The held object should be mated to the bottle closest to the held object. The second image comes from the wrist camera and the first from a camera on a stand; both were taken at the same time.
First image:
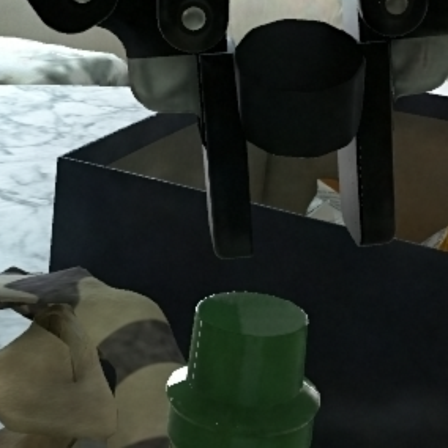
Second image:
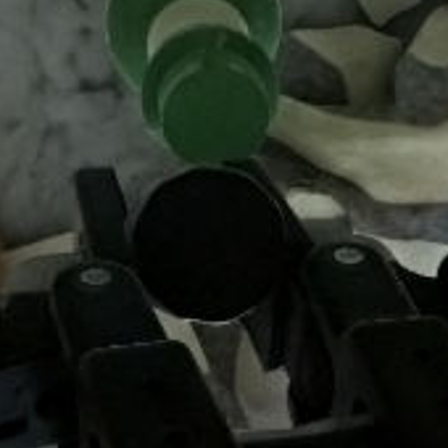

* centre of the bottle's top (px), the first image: (252, 313)
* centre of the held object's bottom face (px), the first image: (297, 119)
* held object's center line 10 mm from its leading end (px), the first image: (299, 74)
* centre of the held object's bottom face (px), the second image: (191, 244)
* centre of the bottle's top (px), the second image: (215, 120)
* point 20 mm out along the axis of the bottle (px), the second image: (223, 157)
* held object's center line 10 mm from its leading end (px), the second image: (204, 246)
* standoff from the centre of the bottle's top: 34 mm
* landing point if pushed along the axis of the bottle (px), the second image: (184, 166)
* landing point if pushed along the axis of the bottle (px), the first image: (277, 294)
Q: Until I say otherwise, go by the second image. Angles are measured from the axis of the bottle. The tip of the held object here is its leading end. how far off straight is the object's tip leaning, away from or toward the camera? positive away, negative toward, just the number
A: +23°
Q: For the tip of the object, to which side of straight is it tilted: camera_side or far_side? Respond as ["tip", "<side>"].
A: ["tip", "far_side"]
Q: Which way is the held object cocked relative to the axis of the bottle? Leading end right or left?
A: left
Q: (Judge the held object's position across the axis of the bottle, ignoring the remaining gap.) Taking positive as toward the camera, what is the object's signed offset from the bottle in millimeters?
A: -8 mm
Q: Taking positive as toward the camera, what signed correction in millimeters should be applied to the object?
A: +8 mm
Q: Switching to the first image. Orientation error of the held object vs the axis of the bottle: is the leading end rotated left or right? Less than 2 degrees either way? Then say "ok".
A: right
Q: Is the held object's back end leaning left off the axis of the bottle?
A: yes
